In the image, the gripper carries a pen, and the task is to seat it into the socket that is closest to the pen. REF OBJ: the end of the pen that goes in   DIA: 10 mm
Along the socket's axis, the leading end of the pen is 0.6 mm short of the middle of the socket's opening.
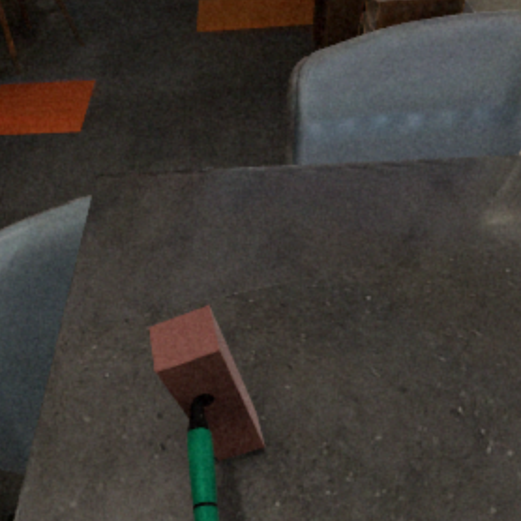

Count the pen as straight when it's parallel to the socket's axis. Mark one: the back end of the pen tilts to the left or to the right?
left

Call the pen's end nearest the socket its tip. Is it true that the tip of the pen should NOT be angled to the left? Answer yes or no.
no

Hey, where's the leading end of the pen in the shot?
(196,403)

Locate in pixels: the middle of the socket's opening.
(203,400)

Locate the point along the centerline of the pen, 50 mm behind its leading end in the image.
(204,499)

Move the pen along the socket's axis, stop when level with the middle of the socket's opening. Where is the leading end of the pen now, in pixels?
(196,402)

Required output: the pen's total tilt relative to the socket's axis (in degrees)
4.4°
